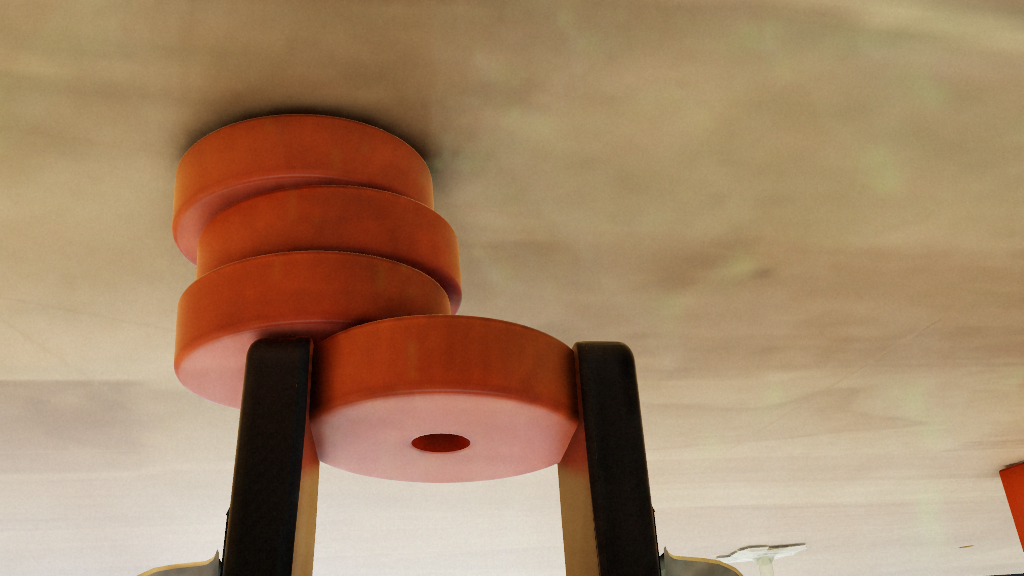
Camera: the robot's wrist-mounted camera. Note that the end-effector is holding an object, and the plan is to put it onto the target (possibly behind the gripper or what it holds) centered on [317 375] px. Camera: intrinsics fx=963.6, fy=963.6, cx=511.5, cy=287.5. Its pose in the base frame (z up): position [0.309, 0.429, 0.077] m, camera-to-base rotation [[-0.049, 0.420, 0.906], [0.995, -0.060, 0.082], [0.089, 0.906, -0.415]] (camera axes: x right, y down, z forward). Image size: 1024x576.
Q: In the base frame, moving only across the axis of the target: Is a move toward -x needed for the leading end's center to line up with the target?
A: no
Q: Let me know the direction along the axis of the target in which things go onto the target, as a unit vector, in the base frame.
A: [0.00, 0.00, -1.00]
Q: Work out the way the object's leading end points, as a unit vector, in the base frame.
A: [0.05, 0.07, -1.00]
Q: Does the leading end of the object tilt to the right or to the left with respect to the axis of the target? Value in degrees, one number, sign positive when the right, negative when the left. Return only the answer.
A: 4
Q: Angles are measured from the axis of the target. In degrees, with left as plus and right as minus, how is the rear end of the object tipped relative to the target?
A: +4°
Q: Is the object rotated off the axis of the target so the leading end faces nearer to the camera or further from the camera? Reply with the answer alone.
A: further
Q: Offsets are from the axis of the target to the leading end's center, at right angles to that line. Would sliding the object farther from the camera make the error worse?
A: No
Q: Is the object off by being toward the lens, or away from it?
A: Toward the lens, 5 mm.
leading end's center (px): (443, 370)
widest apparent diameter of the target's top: 282 px
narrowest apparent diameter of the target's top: 95 px
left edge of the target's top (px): (174, 381)
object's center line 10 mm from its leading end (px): (443, 443)
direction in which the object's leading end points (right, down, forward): [-0.02, -0.89, 0.46]
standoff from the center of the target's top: 2 mm
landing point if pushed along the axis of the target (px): (442, 357)
